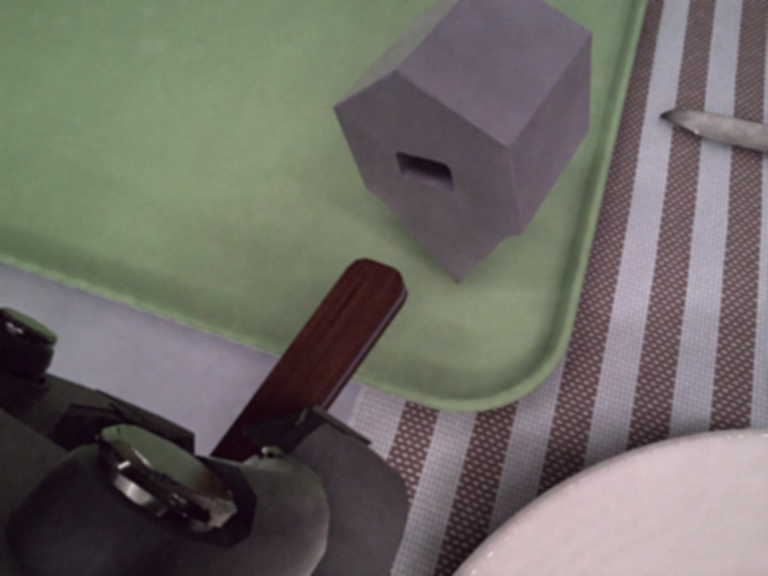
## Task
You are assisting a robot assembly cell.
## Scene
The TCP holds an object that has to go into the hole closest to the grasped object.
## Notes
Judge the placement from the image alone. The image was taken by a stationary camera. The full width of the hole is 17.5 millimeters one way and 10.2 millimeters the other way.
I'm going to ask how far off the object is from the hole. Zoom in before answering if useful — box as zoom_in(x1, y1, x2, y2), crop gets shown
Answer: zoom_in(150, 110, 600, 560)
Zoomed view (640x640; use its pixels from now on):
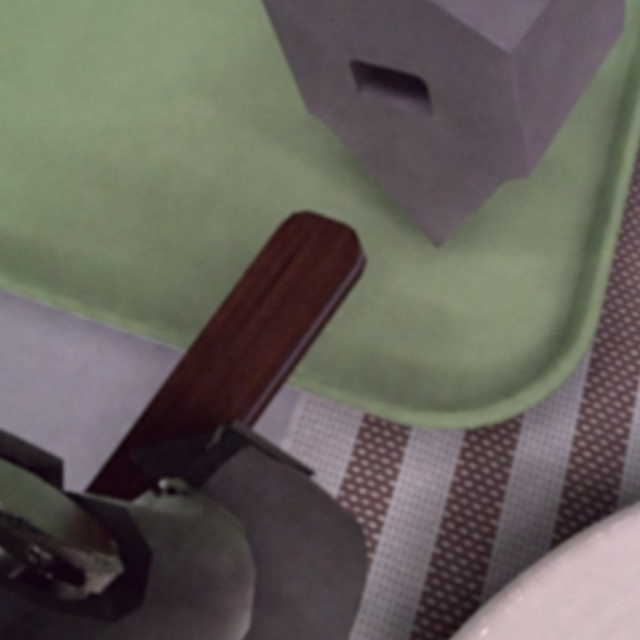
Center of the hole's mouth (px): (390, 87)
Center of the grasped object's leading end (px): (335, 228)
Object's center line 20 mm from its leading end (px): (270, 319)
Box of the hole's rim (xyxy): [350, 60, 432, 115]
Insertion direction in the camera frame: [0.55, -0.75, 0.36]
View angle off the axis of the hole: 57 deg
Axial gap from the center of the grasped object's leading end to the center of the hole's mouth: 29.6 mm
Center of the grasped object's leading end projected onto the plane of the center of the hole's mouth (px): (422, 112)
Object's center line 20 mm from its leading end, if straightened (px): (268, 318)
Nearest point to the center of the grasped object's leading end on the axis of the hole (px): (301, 202)
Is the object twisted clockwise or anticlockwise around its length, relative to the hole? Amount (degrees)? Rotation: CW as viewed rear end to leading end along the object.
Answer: 0 deg
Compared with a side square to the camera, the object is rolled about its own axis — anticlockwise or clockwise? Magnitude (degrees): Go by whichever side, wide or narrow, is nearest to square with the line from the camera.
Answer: 34 deg anticlockwise
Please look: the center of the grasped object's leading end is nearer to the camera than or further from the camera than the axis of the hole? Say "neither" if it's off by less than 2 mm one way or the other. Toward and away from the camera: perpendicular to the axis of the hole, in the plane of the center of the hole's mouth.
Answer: neither
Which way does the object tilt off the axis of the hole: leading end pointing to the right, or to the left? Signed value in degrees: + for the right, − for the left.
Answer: -1
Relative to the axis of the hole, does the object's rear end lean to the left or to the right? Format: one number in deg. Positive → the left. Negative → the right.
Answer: -1
